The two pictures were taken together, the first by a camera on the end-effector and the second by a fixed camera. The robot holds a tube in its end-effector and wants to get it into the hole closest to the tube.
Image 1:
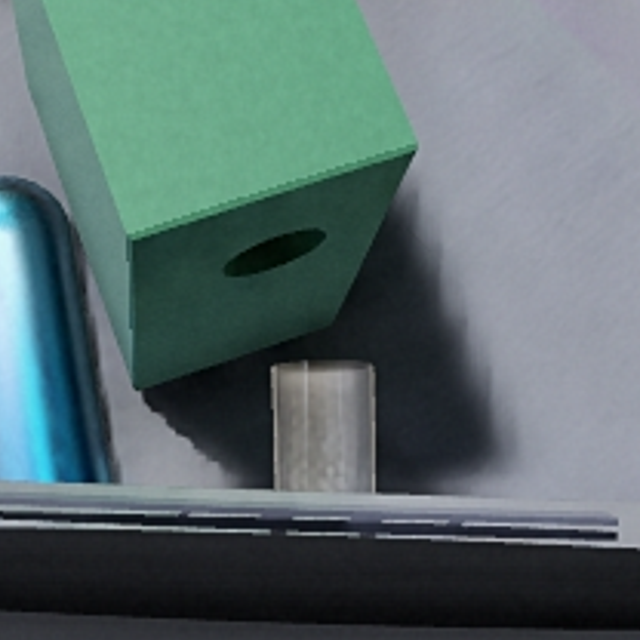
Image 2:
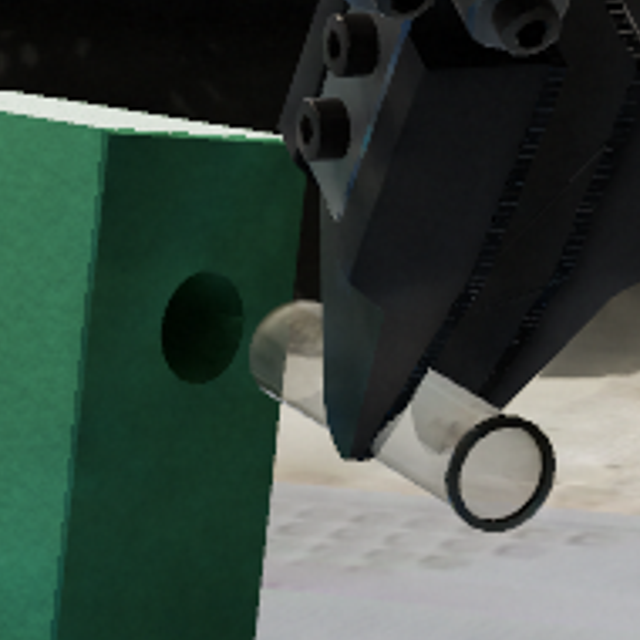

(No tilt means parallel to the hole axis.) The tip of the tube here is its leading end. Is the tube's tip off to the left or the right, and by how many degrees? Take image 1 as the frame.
The right, 19°
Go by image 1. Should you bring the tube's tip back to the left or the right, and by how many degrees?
The left, 19°
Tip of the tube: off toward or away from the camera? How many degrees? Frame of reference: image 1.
Toward, 3°
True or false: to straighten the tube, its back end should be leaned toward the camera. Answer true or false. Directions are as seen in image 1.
true
